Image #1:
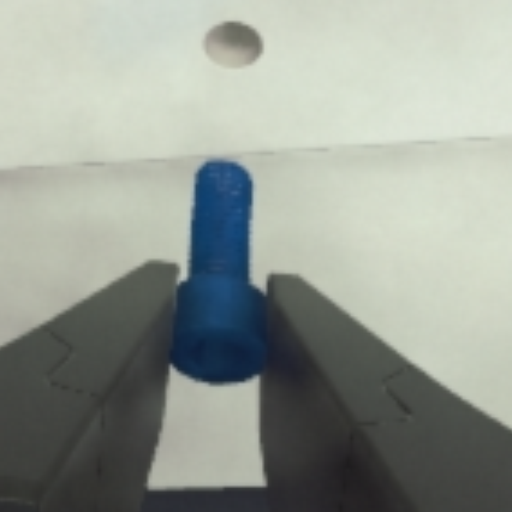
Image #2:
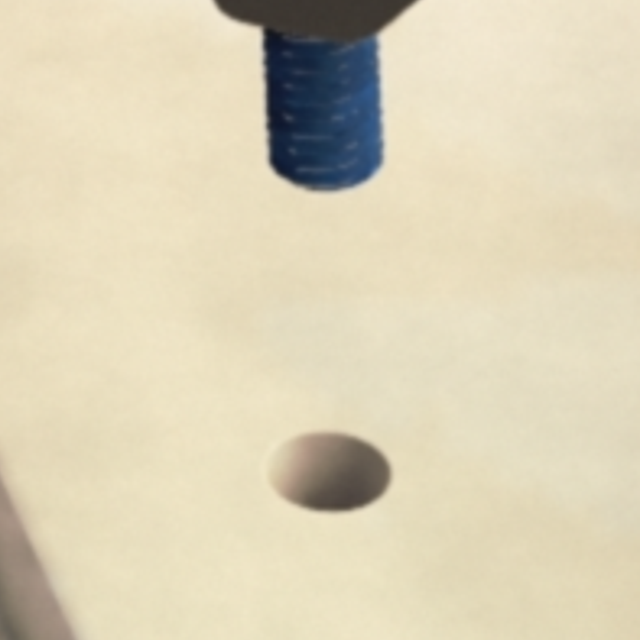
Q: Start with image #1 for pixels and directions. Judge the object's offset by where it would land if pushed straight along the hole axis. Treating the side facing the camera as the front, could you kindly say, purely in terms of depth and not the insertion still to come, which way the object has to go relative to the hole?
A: Toward the front
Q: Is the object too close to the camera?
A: No.
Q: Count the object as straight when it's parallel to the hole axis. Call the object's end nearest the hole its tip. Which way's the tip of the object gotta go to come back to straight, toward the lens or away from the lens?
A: Away
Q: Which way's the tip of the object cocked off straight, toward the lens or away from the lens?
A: Toward
